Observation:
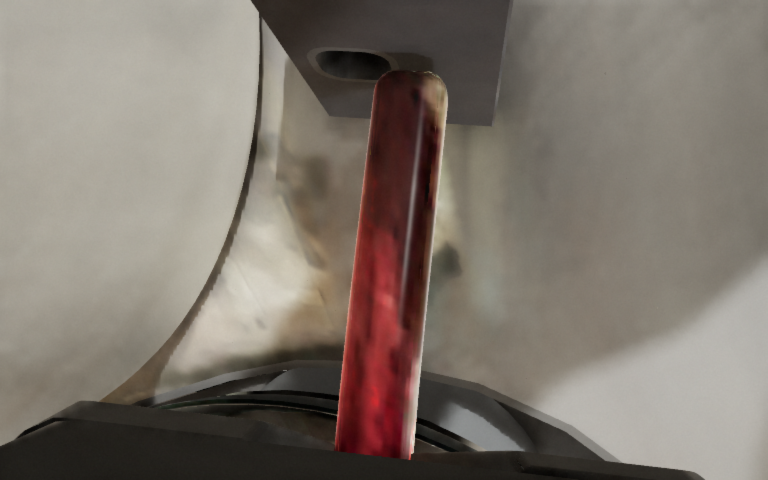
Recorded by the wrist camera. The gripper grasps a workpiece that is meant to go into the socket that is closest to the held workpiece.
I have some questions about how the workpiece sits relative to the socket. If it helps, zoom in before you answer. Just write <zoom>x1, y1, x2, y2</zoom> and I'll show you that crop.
<zoom>260, 0, 650, 390</zoom>
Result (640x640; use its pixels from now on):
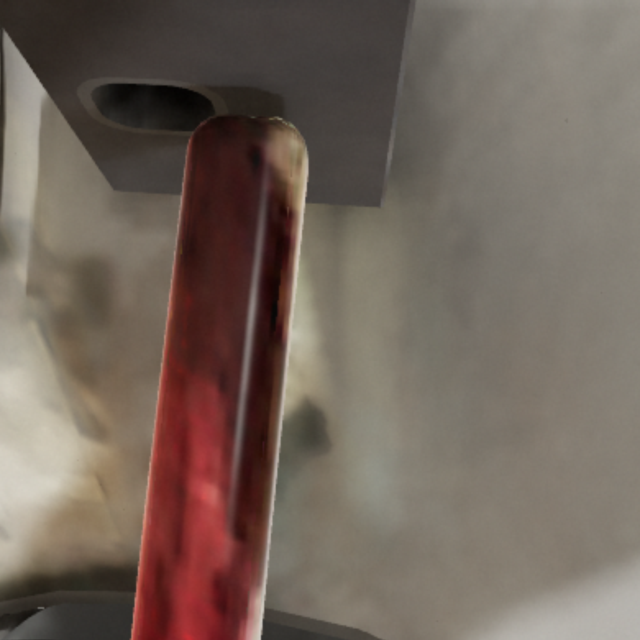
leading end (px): x=251, y=123
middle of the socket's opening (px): x=154, y=108
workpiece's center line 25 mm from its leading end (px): x=232, y=314
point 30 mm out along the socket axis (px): x=128, y=327
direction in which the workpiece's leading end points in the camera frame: [0.10, -0.99, 0.09]
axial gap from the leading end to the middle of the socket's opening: 2.8 mm
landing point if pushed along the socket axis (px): x=253, y=102
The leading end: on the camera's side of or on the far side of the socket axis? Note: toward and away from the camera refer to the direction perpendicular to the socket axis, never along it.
camera's side
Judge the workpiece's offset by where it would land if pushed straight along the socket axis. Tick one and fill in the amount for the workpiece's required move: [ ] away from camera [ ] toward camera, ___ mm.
Away from camera, 6.0 mm
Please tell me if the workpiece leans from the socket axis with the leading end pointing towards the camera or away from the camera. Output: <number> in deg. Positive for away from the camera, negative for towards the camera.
-1
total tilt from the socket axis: 1°
